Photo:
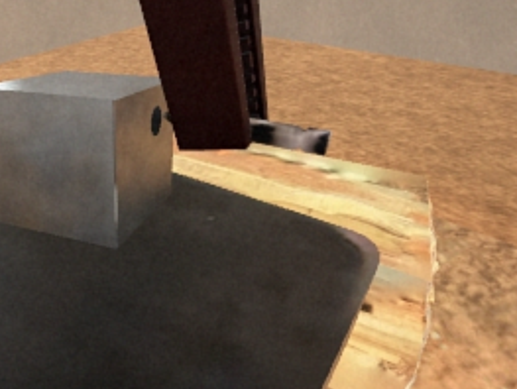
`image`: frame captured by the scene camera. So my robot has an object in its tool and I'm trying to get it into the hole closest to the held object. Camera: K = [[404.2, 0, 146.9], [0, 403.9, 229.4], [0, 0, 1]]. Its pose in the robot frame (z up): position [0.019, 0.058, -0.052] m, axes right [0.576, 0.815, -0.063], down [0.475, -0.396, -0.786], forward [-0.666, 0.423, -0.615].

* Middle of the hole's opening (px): [156, 121]
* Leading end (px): [164, 115]
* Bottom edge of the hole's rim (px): [154, 136]
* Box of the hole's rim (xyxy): [150, 106, 161, 136]
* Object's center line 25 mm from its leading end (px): [236, 127]
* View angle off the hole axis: 69°
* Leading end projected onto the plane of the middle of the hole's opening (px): [150, 113]
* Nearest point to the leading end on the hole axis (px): [169, 122]

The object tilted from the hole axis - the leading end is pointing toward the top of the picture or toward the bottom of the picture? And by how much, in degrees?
4° up

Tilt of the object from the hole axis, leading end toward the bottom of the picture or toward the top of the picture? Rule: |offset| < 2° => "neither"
Up

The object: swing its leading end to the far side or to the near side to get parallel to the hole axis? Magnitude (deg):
7° to the near side

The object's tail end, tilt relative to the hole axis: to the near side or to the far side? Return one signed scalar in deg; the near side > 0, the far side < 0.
7

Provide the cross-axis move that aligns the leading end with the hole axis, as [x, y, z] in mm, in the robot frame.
[-2.6, 4.1, -4.5]

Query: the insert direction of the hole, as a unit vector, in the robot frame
[-0.85, -0.53, 0.00]

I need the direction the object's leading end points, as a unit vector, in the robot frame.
[-0.91, -0.41, 0.00]

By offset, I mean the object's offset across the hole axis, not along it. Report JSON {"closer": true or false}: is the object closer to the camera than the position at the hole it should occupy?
{"closer": true}

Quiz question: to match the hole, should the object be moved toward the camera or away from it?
Away from it
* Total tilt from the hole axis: 8°
